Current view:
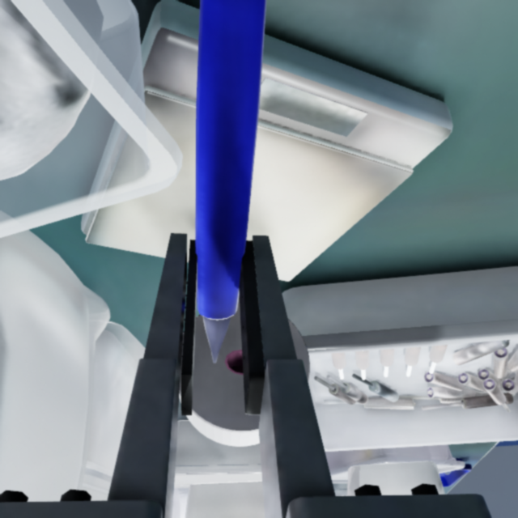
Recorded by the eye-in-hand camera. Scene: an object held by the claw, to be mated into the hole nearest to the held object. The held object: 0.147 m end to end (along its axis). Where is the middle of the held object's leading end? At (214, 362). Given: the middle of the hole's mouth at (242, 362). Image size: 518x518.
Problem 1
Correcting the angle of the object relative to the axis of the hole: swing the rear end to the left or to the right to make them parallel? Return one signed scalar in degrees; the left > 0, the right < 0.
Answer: 1
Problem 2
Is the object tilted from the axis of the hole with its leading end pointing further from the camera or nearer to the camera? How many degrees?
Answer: 15° nearer
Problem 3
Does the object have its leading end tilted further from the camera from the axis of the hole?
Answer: no
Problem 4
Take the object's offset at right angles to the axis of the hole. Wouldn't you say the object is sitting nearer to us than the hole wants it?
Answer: Yes
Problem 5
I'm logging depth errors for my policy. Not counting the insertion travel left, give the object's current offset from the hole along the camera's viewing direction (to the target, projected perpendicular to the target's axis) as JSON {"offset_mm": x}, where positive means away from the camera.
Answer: {"offset_mm": -7}
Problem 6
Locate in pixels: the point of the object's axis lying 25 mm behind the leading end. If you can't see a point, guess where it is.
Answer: (217, 312)
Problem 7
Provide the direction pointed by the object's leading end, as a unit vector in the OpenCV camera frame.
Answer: [-0.09, 0.68, 0.72]
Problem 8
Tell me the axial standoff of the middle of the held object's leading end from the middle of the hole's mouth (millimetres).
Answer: 21
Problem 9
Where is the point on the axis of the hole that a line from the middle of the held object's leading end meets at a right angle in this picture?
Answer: (244, 341)
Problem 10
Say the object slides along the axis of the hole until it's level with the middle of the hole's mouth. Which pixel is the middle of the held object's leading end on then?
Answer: (215, 382)
